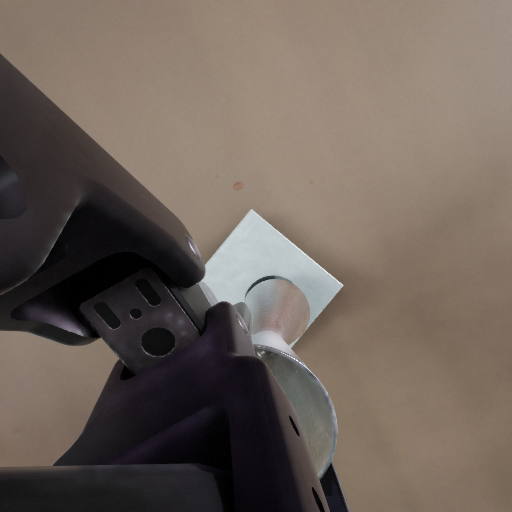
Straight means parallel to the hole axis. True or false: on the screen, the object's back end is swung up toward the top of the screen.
False

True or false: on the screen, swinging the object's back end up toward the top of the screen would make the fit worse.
False

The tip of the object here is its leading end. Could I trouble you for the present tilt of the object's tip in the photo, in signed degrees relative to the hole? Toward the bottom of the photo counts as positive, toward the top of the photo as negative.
-4°

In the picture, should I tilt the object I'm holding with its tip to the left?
Yes

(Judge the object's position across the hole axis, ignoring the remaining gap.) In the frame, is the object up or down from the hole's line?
It's up from the line in the frame.

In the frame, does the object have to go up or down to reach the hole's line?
It has to go down in the frame.

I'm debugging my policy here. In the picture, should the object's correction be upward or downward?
Downward
